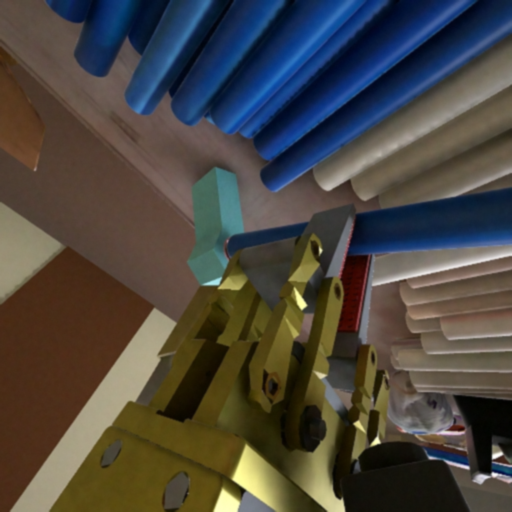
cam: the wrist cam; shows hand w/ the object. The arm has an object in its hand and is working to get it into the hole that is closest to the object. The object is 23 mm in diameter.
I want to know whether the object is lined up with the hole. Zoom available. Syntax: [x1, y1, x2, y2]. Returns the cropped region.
[180, 200, 280, 300]
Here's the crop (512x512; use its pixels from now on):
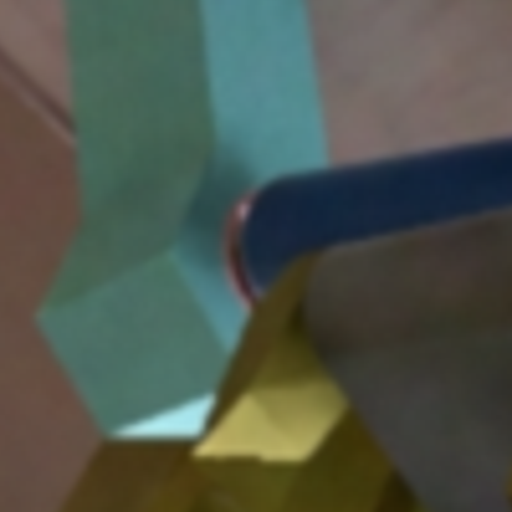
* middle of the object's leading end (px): x=292, y=248
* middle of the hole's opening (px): x=288, y=263
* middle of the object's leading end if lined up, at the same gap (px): x=326, y=245
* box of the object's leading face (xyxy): [235, 175, 344, 321]
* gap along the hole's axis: 10 mm
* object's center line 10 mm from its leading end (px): x=336, y=242
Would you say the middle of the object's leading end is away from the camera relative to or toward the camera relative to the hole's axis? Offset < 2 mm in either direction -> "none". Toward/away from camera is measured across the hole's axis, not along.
toward
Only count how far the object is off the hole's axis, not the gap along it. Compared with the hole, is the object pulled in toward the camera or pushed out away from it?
Pulled in
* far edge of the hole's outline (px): x=334, y=241
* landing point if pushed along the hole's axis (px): x=254, y=266
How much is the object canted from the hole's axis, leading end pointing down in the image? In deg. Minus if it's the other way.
-12
